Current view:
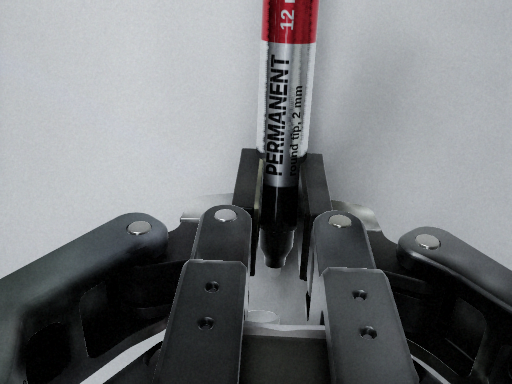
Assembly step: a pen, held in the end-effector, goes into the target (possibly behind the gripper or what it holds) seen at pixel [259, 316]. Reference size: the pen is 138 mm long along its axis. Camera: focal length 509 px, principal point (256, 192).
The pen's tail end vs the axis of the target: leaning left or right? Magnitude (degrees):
1 degree right

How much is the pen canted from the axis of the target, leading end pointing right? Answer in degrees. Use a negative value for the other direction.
-1

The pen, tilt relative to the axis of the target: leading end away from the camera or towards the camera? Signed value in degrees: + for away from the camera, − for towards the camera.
18

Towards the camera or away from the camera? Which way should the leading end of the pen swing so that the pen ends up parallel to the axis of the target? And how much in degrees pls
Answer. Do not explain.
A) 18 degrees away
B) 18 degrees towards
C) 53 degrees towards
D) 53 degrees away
B

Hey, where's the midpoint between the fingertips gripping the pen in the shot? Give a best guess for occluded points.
(279, 180)

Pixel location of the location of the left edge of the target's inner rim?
(242, 315)

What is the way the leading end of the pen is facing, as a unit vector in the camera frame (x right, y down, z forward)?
[-0.04, 0.92, 0.40]

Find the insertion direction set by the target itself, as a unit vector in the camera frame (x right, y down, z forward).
[-0.03, 0.99, 0.10]

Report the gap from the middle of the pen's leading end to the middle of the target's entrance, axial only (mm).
13.2

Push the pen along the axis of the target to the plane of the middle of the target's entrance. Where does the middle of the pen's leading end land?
(272, 316)
